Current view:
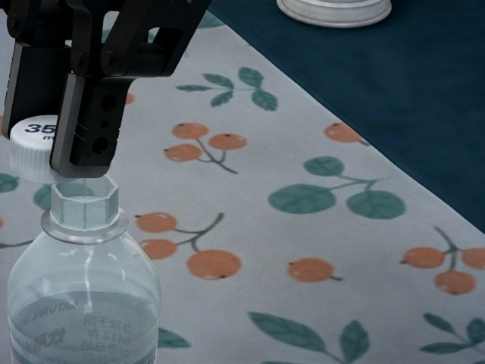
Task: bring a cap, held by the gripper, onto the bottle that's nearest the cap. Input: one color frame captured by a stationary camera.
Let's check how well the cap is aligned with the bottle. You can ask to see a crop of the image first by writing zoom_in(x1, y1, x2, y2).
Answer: zoom_in(0, 70, 220, 290)
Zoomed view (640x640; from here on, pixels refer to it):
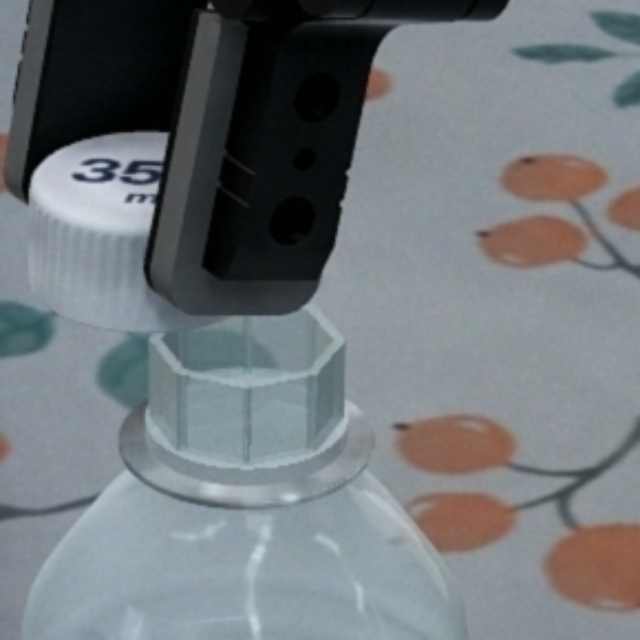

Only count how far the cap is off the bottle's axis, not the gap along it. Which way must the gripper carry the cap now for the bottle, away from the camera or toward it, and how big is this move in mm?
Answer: Toward the camera, 10 mm.

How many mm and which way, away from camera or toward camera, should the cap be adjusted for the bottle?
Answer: 10 mm toward the camera.

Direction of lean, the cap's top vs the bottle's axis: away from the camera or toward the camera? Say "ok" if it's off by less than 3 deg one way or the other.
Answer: ok

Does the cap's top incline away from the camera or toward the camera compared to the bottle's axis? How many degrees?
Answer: 2.3 deg away

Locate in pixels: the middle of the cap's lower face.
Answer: [147, 280]

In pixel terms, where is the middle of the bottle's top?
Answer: [247, 339]

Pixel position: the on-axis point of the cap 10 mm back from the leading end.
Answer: [147, 209]

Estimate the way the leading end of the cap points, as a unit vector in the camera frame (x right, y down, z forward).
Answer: [-0.04, 0.89, 0.45]

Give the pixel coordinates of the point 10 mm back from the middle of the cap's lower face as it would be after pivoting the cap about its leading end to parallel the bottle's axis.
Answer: [147, 211]

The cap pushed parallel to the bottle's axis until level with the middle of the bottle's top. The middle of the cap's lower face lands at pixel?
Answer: [147, 301]
